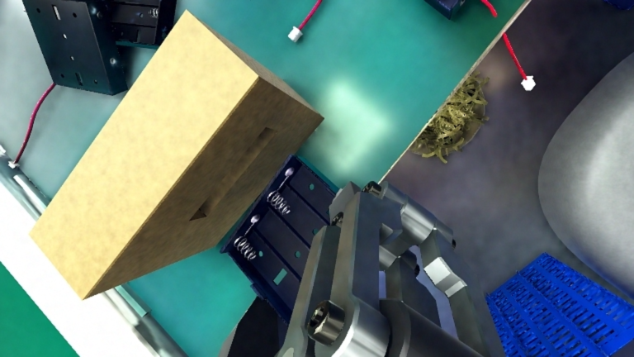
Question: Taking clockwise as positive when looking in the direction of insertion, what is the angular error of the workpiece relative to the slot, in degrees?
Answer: -2°
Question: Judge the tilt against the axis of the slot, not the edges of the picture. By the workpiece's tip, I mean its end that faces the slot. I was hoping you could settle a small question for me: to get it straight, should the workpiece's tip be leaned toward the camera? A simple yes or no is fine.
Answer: Yes
